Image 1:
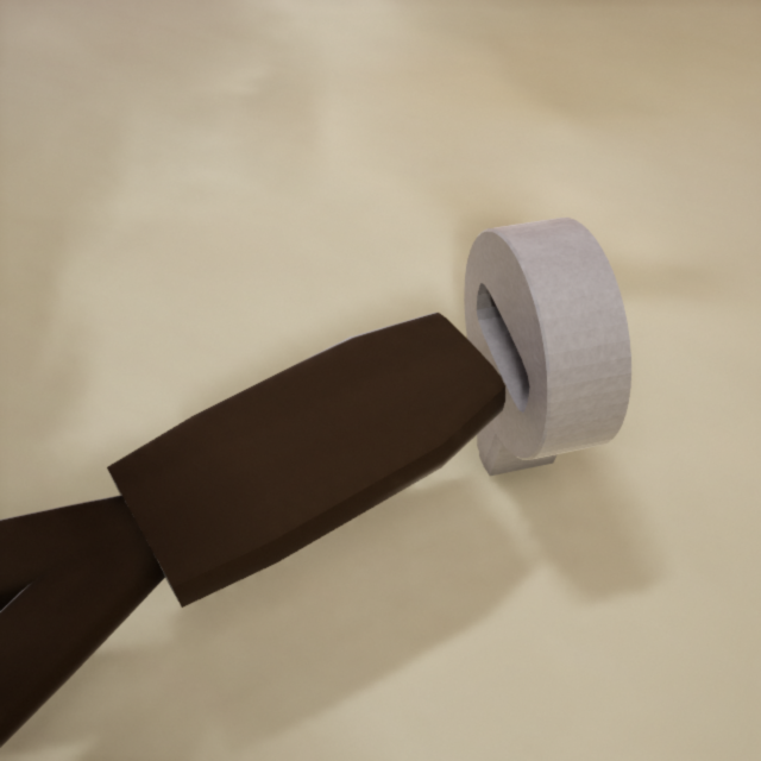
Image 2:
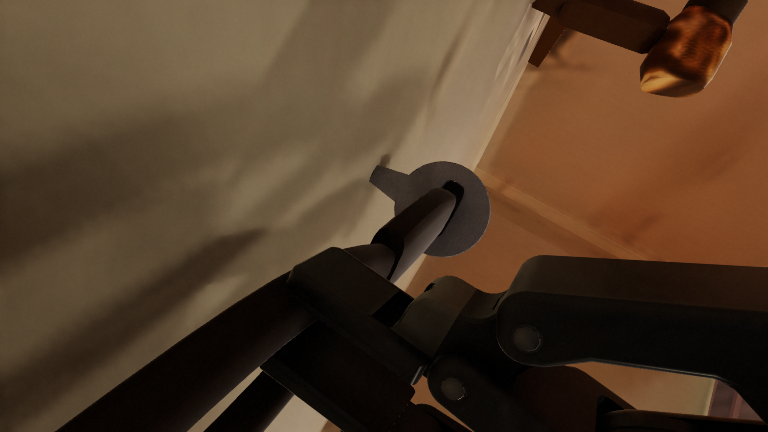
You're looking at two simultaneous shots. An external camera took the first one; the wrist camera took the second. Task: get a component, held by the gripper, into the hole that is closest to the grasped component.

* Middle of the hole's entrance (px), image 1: (501, 345)
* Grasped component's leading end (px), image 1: (468, 359)
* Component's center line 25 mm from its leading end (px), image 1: (379, 410)
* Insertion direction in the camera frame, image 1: [0.97, -0.17, 0.18]
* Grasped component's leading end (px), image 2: (437, 212)
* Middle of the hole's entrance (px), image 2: (441, 209)
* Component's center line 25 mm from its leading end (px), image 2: (422, 226)
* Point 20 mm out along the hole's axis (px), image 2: (438, 210)
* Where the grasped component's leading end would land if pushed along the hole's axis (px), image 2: (439, 211)
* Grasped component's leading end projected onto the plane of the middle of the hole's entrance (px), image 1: (503, 353)

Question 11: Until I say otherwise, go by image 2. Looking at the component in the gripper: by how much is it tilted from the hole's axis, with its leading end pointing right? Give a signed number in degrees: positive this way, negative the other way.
13

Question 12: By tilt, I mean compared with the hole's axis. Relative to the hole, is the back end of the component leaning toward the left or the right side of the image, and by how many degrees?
Toward the left side, 13 degrees

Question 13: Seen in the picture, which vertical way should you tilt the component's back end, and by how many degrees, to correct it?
Up, 15°

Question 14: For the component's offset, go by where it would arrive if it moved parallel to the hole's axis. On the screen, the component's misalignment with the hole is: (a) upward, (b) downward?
(b) downward
